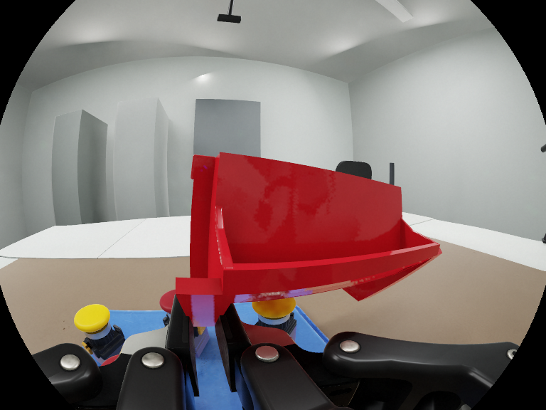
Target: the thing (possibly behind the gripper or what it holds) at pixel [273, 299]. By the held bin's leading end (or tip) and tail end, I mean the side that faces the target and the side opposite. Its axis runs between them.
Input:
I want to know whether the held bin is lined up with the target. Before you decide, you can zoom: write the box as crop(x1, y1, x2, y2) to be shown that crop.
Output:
crop(100, 110, 390, 400)
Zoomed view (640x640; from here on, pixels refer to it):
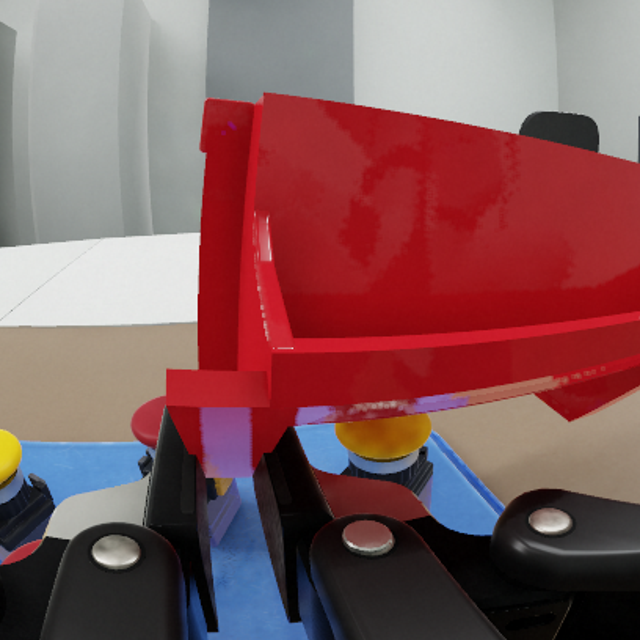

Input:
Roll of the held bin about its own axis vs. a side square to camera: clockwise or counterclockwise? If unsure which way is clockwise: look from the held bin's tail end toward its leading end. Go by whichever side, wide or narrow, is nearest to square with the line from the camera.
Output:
counterclockwise

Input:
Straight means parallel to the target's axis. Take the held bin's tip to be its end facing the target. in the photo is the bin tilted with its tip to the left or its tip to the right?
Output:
left

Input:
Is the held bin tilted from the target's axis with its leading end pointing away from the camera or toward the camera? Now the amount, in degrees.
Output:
0.2° toward

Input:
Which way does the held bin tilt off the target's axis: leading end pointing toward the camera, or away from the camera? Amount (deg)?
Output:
0.2° toward
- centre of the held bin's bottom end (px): [354, 337]
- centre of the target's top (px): [382, 418]
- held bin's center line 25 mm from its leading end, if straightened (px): [352, 273]
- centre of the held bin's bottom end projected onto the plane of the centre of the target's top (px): [357, 418]
